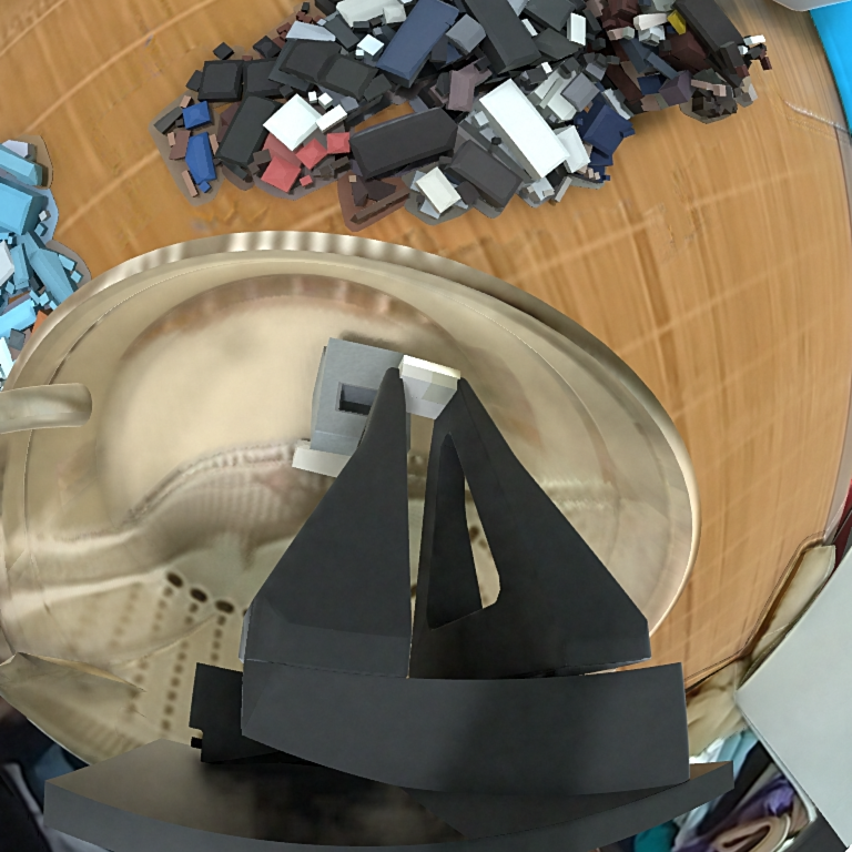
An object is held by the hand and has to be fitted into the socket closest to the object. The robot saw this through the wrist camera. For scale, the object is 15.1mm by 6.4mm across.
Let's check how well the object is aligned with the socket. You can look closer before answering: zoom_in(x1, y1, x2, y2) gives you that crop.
zoom_in(290, 350, 530, 590)
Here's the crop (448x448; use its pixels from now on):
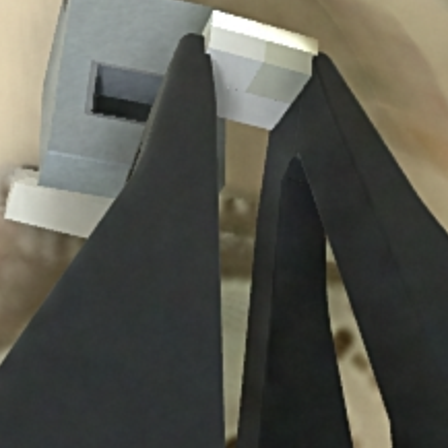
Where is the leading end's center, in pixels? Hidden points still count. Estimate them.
(230, 101)
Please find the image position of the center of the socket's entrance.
(147, 98)
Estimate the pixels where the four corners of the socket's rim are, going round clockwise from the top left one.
(97, 64), (199, 84), (198, 132), (91, 112)
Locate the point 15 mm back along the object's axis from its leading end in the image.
(265, 43)
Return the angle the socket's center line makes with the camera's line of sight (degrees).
36 degrees
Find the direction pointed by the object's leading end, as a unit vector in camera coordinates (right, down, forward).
[-0.33, 0.46, 0.82]
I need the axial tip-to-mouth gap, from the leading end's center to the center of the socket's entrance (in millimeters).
21.9 mm
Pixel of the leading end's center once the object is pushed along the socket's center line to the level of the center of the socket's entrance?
(187, 170)
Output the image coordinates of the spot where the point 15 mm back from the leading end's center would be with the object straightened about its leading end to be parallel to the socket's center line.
(266, 40)
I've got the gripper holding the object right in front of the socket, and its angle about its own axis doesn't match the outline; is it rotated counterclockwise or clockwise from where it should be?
It's rotated 4° clockwise from where it should be.
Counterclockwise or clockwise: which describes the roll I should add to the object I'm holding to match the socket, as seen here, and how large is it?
Counterclockwise, 4°.
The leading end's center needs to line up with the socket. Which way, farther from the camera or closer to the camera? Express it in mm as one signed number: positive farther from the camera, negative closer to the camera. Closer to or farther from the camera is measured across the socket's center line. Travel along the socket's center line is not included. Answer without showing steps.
9.6
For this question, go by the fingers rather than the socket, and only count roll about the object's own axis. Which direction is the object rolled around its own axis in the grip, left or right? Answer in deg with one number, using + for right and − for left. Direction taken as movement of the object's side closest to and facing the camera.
-1
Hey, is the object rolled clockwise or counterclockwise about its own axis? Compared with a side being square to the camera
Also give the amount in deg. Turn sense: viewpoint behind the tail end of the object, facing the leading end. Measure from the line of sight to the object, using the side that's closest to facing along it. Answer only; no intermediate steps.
counterclockwise, 21 degrees
